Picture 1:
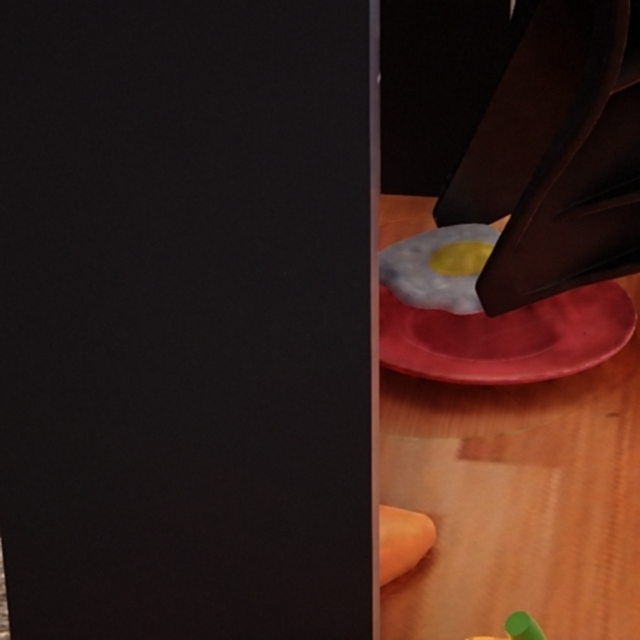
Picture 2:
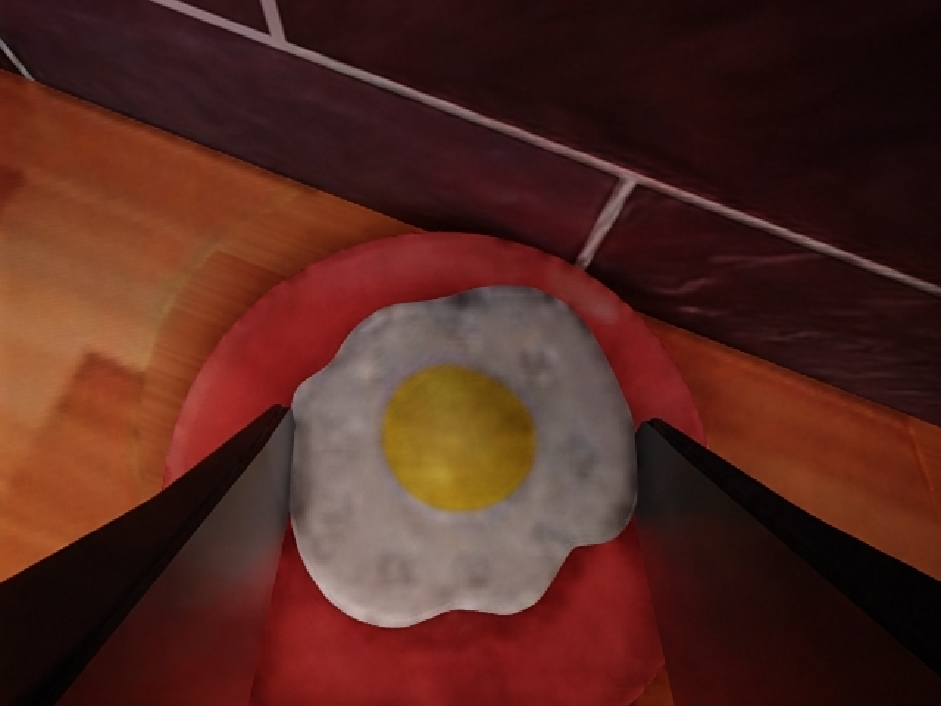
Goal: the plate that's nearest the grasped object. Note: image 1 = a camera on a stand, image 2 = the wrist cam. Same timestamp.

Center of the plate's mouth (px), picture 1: [483, 306]
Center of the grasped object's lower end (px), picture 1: [466, 277]
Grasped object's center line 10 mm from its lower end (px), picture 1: [464, 248]
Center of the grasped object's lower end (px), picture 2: [459, 446]
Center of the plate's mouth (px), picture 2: [451, 485]
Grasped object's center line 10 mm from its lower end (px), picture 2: [463, 431]
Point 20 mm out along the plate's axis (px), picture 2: [457, 473]
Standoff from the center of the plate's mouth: 10 mm
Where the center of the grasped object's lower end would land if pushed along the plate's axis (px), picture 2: [456, 454]
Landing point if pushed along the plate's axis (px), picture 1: [465, 307]
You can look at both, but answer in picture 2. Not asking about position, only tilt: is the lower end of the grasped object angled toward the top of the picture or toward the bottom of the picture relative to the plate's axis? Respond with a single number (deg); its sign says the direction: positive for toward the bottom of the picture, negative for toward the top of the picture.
4
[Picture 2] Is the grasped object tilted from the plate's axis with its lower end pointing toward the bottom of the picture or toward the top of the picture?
Down
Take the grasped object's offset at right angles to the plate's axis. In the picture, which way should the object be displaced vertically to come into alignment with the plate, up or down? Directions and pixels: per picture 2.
Down
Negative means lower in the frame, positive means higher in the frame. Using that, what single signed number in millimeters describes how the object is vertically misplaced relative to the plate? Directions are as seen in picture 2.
+5 mm
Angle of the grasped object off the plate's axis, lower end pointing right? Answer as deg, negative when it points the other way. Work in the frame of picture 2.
-1
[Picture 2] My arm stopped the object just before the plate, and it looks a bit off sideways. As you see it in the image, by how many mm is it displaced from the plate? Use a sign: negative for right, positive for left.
-1 mm
